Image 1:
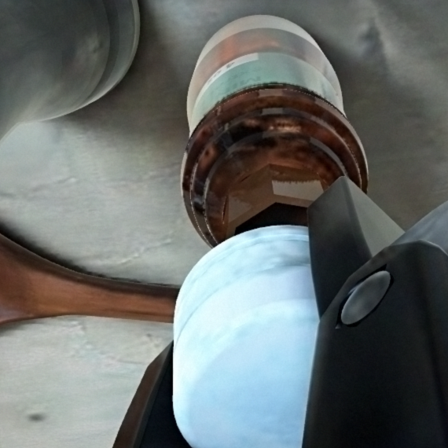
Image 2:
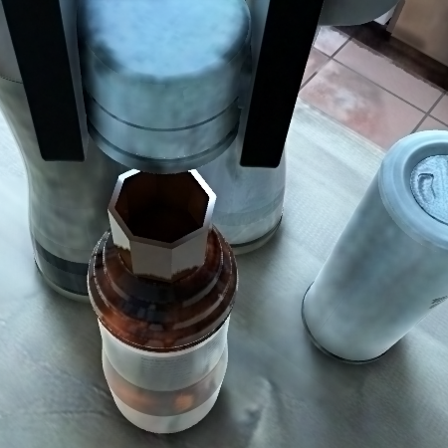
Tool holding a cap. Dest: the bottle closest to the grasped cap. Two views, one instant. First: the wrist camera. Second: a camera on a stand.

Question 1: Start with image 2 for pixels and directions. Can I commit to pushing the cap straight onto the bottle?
No. Swing the cap's tail end 2 degrees away from the camera, pivoting on its leading end. Shift the cap 4.0 mm towards the camera. Then slide it straight on.
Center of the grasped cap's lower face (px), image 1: [280, 315]
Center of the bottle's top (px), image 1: [287, 257]
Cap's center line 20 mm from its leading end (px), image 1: [298, 411]
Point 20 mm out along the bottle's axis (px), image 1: [296, 317]
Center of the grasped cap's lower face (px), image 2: [163, 109]
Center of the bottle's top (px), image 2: [162, 202]
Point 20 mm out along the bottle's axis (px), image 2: [162, 141]
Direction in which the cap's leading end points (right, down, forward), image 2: [-0.11, 0.40, 0.91]
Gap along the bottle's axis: 24.0 mm
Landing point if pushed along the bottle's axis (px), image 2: [164, 187]
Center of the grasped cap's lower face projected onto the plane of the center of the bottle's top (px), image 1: [271, 242]

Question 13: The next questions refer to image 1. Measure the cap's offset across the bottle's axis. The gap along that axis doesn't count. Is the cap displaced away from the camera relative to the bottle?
No

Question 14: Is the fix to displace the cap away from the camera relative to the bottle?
Yes
